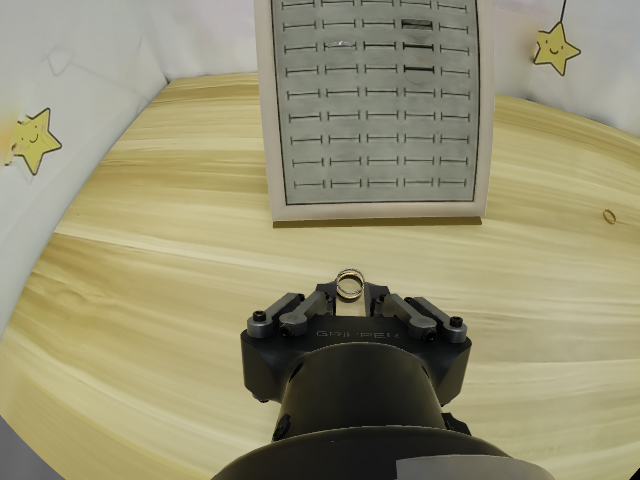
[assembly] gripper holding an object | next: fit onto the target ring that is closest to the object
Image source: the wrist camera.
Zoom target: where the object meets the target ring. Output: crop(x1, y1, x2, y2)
crop(280, 230, 380, 330)
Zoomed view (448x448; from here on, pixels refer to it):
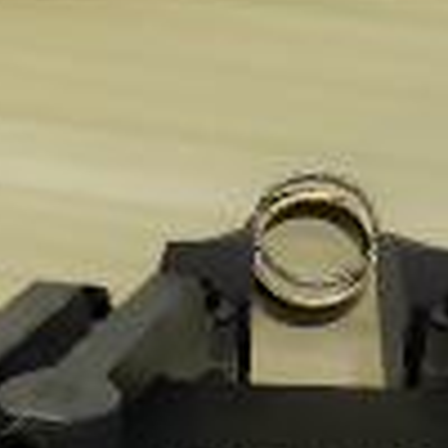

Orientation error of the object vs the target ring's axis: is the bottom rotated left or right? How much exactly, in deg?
1 degree left

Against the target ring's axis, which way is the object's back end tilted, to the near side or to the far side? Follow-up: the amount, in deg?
0 degrees

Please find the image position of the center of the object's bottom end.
[315, 232]

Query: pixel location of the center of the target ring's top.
[314, 245]

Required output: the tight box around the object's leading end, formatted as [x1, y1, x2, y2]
[251, 176, 378, 290]

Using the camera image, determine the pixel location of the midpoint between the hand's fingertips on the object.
[314, 238]

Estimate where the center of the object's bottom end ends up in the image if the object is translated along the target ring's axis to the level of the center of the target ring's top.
[314, 246]

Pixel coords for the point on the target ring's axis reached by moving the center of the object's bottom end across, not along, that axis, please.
[315, 231]
